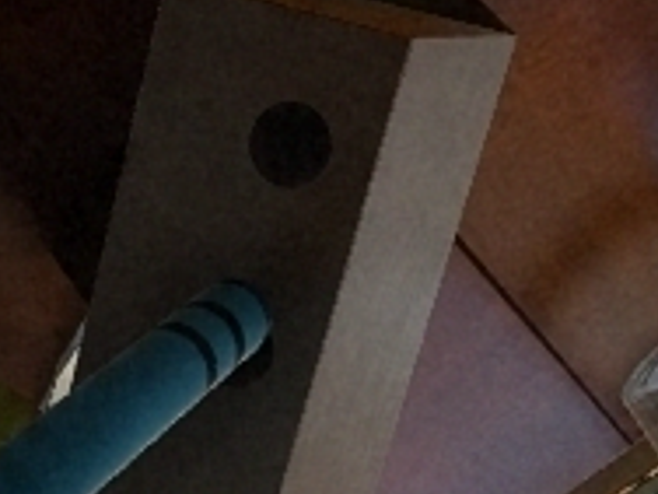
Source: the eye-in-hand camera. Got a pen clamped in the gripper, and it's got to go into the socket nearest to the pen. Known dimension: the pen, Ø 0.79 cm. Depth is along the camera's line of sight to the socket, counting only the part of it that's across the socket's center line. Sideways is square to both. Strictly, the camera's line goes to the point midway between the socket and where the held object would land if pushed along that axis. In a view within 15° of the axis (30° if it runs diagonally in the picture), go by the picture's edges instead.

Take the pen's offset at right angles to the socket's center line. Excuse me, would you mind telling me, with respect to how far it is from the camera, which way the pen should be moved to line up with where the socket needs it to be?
Farther from the camera
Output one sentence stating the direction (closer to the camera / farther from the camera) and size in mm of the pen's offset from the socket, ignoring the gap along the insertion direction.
The pen is 3.6 mm closer to the camera.
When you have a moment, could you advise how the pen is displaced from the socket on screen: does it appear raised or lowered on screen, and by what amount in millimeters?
Raised, 3.1 mm
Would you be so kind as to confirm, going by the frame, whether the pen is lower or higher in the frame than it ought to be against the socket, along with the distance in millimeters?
Higher, 3.1 mm
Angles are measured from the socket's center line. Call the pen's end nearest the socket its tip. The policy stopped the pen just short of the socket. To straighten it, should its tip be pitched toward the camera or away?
Its tip should be pitched away from the camera.
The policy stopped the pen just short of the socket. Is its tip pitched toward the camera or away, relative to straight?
Its tip is pitched toward the camera.
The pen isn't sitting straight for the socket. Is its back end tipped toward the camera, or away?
Away
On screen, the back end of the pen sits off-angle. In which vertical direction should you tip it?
Up
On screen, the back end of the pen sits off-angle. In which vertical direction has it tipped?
Down
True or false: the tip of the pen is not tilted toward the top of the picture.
False
